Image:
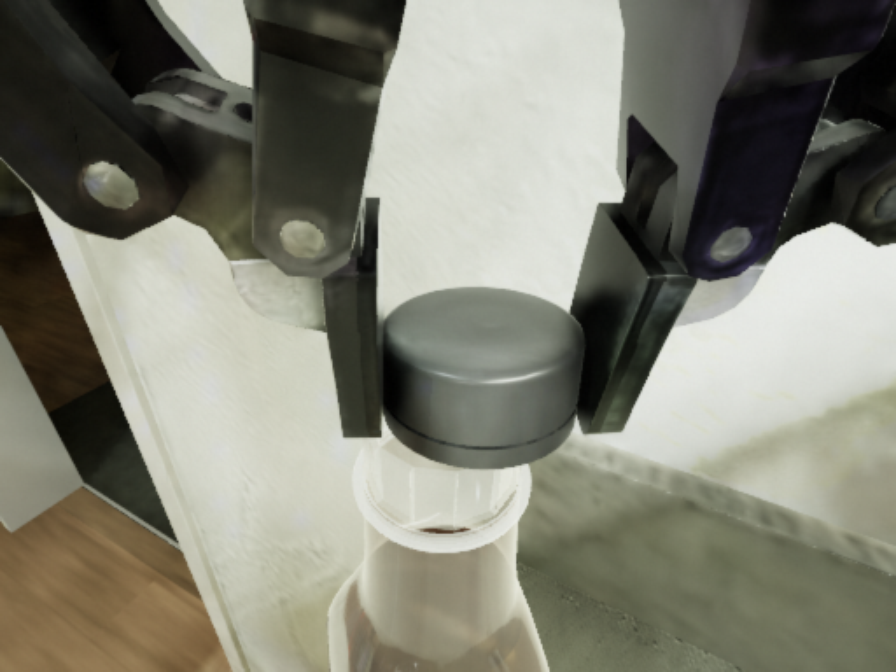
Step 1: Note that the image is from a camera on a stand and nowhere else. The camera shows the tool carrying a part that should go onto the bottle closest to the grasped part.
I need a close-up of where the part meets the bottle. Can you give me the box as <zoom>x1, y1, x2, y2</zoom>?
<zoom>310, 240, 680, 610</zoom>
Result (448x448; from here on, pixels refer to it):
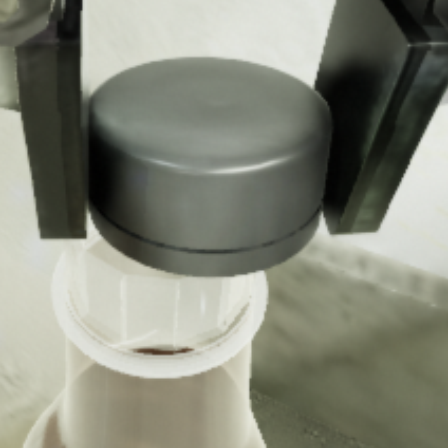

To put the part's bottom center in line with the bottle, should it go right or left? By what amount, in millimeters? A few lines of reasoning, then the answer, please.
Bottom at (203, 198), bottle at (162, 210)
Gap along the axis ≈ 3.3 mm
Pushed straight on, it lands at (202, 213)
Its miss has a component of 40.3 px right
Scale that way ≈ 5.91 px/mm
Offset = 40.3 / 5.91 = 6.8 mm
=> left, 6.8 mm

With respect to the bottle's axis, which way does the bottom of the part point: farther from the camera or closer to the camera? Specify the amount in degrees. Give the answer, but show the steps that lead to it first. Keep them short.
If it were straight, the part would be seen about 51° from end-on
It's seen about 56° from end-on
Its tail end leans 56 - 51 = 5° farther from the camera, so its bottom points closer to the camera
=> closer, 5 degrees
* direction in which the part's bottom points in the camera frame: [-0.03, 0.90, 0.44]
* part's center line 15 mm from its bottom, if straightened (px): (209, 122)
